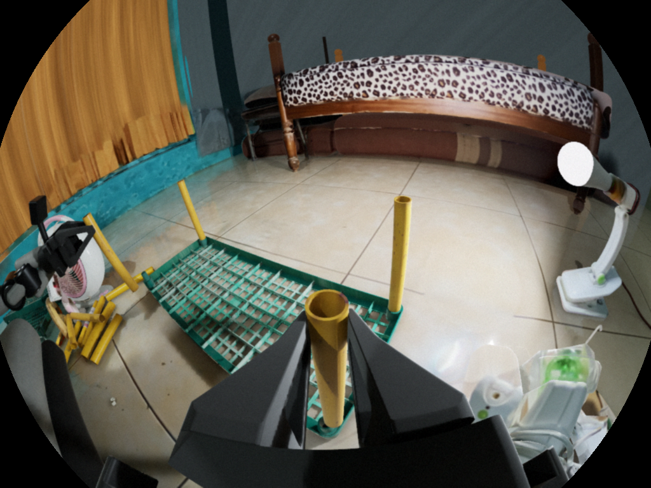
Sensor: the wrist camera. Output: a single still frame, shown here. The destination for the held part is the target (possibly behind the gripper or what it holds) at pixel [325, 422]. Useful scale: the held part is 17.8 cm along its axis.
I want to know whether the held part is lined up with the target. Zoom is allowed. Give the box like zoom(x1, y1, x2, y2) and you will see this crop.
zoom(280, 370, 380, 470)
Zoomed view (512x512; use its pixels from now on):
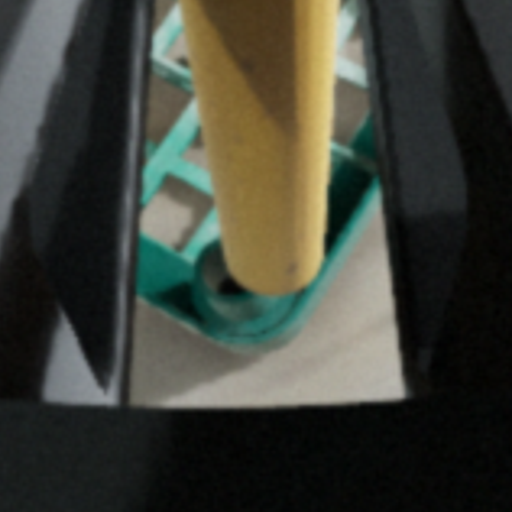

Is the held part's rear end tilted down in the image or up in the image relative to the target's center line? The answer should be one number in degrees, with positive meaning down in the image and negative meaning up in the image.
-3.5

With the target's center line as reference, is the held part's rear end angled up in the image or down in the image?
up

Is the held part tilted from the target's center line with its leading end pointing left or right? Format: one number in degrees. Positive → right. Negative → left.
-4.6

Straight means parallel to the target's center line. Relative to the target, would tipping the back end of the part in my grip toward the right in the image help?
No

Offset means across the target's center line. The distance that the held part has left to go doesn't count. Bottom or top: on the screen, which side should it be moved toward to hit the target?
bottom

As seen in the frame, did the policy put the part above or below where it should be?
Above
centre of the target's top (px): (231, 269)
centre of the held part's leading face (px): (273, 253)
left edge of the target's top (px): (192, 269)
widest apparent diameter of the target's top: 76 px
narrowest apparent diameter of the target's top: 67 px
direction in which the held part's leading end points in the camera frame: [0.04, 0.86, 0.51]

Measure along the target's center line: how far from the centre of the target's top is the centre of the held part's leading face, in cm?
Hard to tell from nearly end-on: probably 0 to 0.8 cm. A look from the side would help.
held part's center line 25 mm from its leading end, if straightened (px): (261, 226)
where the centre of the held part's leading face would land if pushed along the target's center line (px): (275, 257)
